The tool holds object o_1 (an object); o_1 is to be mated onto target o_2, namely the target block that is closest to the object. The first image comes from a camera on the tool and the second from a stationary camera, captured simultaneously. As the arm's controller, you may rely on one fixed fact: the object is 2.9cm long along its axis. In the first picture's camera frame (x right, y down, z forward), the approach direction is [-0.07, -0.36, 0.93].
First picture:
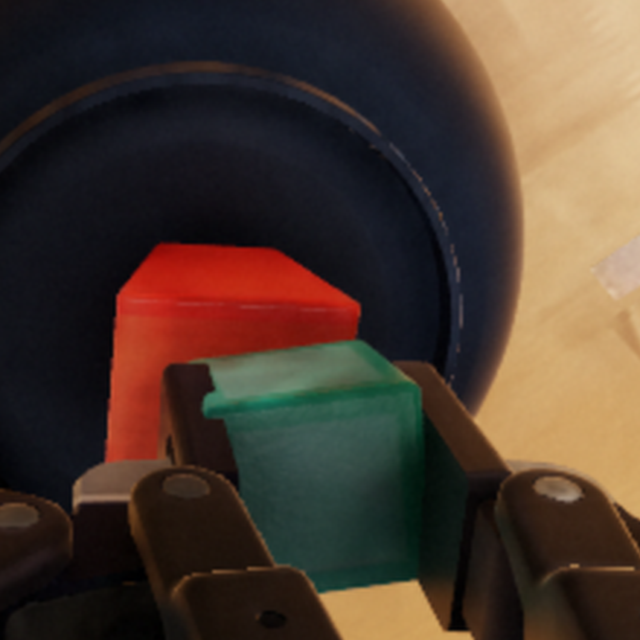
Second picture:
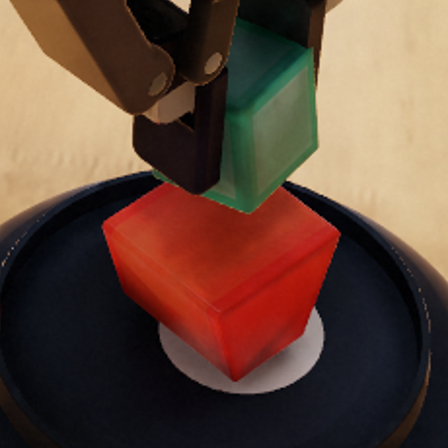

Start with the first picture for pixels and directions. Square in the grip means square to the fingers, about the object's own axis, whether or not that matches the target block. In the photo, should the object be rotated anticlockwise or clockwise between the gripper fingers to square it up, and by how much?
It should be rotated 8° clockwise between the fingers.

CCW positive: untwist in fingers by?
-8°

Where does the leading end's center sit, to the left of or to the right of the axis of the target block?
Right

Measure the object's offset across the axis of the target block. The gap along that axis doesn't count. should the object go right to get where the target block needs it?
no

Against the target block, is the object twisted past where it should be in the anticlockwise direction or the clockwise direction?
anticlockwise

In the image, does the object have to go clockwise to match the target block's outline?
Yes.

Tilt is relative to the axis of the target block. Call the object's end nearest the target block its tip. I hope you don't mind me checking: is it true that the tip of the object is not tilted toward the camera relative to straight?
Yes

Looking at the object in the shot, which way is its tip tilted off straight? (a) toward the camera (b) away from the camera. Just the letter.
b
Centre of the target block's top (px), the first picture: (229, 407)
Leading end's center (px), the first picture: (280, 433)
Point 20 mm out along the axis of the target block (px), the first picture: (248, 464)
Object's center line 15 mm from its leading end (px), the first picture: (299, 463)
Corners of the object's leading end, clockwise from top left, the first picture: (180, 359), (364, 336), (377, 505), (198, 529)
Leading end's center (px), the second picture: (236, 163)
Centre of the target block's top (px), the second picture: (221, 225)
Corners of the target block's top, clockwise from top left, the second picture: (100, 220), (225, 140), (343, 230), (218, 315)
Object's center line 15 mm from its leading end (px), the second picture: (232, 110)
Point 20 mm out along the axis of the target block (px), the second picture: (228, 163)
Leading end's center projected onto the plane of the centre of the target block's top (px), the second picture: (231, 207)
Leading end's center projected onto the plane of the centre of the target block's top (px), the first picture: (265, 394)
